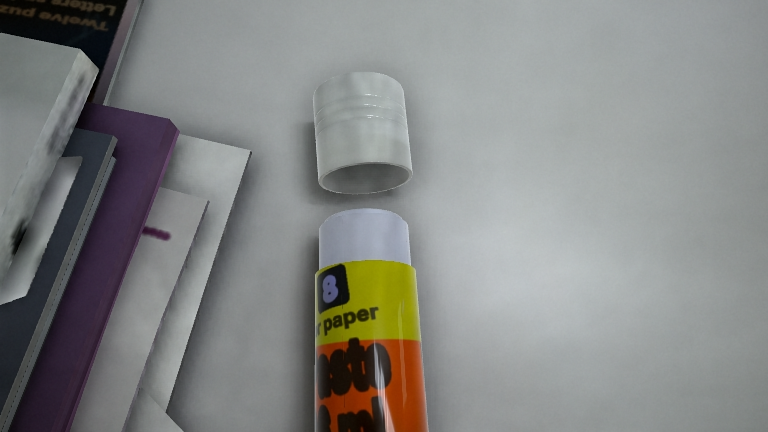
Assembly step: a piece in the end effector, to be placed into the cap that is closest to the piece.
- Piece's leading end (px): (363, 222)
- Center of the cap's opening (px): (365, 179)
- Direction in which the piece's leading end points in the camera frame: [-0.05, -0.93, 0.37]
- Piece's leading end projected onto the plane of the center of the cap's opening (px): (360, 182)
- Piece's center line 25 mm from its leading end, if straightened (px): (370, 305)
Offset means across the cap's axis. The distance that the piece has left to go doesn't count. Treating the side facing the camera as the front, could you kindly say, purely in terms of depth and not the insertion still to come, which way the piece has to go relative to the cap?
Toward the front
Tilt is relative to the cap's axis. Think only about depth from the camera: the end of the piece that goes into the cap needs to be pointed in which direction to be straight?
Toward the camera
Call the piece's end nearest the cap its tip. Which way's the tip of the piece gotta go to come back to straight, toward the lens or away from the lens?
Toward
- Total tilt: 7°
